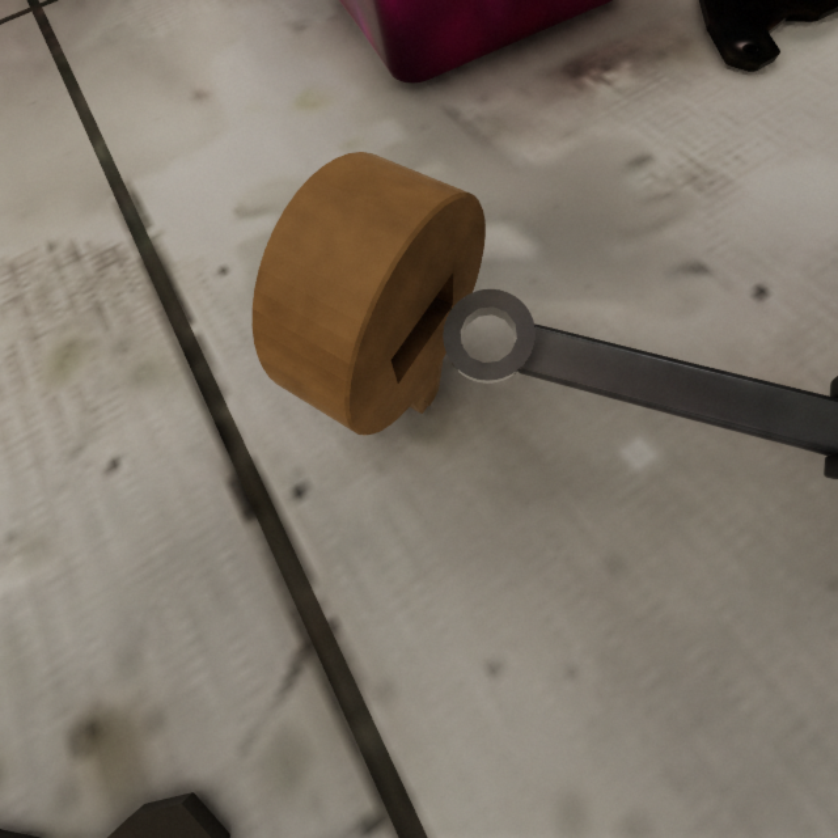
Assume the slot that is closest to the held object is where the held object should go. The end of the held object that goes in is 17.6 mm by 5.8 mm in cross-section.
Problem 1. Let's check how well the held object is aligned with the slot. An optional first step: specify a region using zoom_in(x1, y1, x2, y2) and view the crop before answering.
zoom_in(310, 210, 760, 660)
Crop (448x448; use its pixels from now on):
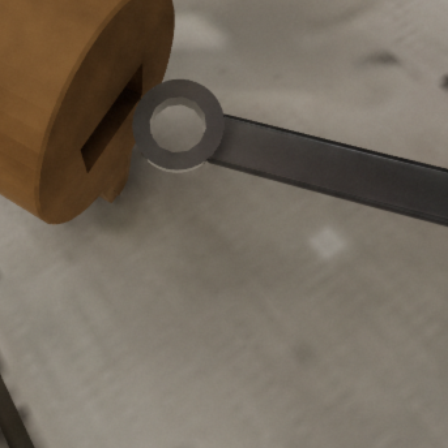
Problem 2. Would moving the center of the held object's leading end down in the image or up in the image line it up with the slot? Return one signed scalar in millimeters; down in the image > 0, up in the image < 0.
2.4
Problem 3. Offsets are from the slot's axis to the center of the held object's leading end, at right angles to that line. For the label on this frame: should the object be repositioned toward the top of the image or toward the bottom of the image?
Bottom
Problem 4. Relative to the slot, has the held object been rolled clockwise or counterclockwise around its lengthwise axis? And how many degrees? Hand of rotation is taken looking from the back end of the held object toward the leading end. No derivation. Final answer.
19° counterclockwise
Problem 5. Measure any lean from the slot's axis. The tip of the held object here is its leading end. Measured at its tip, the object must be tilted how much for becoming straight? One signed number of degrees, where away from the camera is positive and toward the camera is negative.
+7°
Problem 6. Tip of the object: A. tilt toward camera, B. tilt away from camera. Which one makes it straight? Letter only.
B
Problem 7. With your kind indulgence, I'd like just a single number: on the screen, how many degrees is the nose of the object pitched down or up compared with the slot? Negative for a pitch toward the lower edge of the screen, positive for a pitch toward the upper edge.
-13°
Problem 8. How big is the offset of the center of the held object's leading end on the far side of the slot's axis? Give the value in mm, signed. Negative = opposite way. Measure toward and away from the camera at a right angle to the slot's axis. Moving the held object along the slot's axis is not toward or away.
-0.6
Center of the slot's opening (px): (114, 119)
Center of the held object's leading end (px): (135, 117)
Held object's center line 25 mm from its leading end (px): (258, 147)
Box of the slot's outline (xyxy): [80, 61, 142, 173]
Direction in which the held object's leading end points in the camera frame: [-0.95, -0.27, 0.16]
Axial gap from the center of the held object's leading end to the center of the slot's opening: 4.1 mm
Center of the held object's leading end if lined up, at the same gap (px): (130, 128)
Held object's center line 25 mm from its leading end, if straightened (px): (248, 174)
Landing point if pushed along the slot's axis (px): (118, 108)
